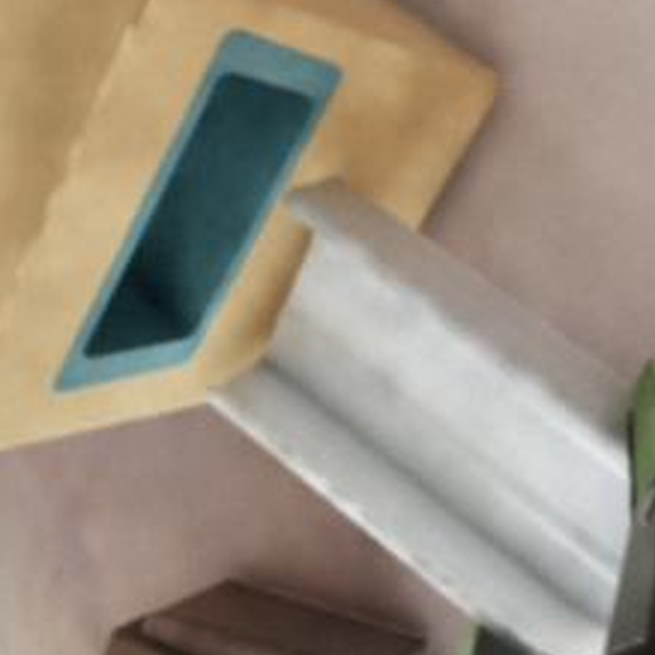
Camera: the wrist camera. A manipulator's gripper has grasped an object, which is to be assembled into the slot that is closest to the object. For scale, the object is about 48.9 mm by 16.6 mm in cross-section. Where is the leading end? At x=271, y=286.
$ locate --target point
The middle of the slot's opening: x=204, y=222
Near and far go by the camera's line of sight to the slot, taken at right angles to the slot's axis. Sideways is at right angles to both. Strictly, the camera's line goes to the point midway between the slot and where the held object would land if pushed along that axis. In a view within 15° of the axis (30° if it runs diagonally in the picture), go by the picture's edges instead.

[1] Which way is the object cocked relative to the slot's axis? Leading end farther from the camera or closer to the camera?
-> Closer

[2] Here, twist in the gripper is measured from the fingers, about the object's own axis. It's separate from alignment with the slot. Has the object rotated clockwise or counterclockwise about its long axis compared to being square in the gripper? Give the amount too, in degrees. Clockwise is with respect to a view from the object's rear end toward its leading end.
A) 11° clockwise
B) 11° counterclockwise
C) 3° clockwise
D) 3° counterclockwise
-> B

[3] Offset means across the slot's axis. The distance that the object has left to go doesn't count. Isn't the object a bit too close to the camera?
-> No

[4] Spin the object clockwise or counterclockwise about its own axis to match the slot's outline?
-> Clockwise
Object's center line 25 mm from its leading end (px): x=377, y=368
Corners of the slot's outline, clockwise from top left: x=221, y=71, x=322, y=93, x=189, y=342, x=79, y=358
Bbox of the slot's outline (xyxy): [79, 71, 322, 358]
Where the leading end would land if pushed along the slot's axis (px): x=254, y=269
